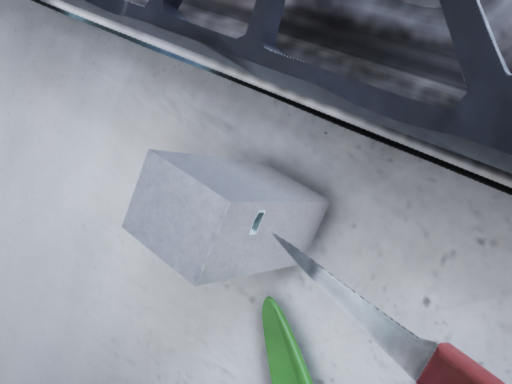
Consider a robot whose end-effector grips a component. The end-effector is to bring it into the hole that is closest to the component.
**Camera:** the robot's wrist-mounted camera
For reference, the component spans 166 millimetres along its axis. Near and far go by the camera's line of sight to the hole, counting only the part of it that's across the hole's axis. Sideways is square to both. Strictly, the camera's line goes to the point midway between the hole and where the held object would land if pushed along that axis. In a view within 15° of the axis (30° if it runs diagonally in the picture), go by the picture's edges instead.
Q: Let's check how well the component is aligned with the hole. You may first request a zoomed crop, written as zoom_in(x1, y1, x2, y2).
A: zoom_in(210, 160, 340, 290)
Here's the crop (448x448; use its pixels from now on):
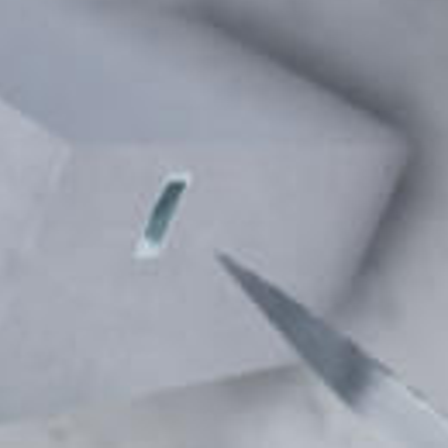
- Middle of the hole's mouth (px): (161, 215)
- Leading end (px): (212, 249)
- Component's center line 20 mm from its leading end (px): (313, 337)
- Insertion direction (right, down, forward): [-0.73, -0.44, 0.52]
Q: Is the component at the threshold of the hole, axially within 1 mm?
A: No
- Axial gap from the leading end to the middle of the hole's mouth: 8 mm
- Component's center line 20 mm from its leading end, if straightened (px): (354, 341)
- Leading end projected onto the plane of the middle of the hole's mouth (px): (162, 217)
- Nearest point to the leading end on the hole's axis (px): (211, 248)
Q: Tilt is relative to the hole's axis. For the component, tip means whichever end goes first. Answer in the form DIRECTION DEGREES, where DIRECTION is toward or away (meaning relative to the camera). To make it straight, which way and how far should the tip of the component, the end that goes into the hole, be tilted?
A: toward 20
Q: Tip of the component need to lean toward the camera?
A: Yes
